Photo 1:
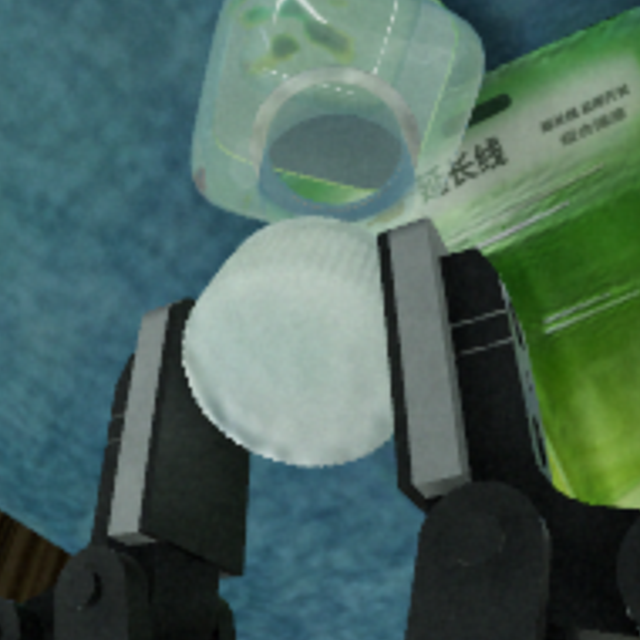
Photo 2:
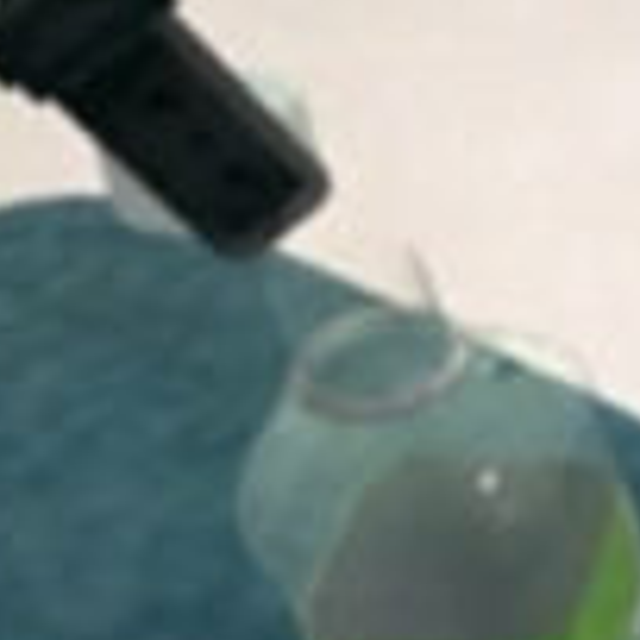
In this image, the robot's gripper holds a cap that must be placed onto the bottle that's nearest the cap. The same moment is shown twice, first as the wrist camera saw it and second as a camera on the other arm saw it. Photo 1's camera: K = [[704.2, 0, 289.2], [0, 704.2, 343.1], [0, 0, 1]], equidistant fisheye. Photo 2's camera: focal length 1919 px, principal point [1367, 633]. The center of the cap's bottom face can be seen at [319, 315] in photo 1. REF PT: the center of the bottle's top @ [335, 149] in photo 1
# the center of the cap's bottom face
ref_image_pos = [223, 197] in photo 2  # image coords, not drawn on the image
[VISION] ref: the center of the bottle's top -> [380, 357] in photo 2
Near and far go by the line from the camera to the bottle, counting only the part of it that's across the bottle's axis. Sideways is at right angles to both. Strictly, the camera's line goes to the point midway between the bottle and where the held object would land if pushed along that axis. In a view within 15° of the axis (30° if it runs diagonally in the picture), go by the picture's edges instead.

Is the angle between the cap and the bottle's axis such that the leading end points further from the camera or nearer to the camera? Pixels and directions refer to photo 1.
further
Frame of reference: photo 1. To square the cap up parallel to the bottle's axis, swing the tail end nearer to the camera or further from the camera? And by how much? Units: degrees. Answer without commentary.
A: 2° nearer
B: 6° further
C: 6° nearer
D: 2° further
B
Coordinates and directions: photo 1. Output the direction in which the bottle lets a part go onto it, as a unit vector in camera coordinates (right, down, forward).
[0.04, -0.59, 0.81]
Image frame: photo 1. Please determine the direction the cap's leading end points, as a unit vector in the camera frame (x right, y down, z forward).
[0.23, -0.50, 0.84]
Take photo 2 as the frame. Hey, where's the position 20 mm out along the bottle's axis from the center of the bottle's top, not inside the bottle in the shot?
[340, 270]
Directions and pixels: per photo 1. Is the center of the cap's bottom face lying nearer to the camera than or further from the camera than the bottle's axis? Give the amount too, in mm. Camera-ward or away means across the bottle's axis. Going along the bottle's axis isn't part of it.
further, 13.3 mm
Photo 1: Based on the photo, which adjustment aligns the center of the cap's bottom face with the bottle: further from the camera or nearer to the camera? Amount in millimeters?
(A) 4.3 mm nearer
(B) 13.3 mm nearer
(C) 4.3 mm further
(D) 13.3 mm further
B
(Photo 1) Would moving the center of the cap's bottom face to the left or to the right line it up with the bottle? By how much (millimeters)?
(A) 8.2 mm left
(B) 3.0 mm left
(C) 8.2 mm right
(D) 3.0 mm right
D
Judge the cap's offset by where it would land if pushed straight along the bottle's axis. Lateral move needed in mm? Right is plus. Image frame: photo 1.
3.0 mm
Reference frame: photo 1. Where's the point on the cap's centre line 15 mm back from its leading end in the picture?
[297, 367]
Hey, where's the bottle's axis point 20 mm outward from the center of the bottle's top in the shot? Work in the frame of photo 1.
[337, 191]
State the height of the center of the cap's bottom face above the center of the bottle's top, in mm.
36.2 mm
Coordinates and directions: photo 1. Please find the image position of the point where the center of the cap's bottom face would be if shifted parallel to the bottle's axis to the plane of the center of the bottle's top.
[320, 212]
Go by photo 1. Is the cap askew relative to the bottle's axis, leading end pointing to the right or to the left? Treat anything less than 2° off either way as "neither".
right
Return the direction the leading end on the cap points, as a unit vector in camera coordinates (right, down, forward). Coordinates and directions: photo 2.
[-0.07, 0.81, 0.58]
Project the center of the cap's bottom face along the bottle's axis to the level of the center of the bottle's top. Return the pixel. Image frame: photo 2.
[303, 360]
